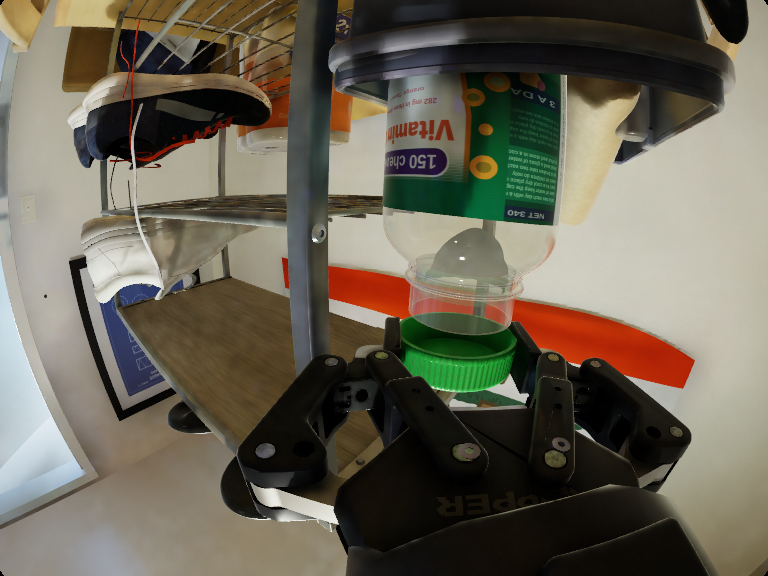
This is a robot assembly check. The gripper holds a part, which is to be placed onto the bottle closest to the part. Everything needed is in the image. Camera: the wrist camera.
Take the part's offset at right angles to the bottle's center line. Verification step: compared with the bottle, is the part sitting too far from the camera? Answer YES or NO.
NO
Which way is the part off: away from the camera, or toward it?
toward
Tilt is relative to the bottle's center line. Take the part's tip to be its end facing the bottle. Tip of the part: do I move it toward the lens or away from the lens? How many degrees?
Toward the lens, 3°
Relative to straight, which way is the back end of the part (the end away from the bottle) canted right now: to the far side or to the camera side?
Camera side
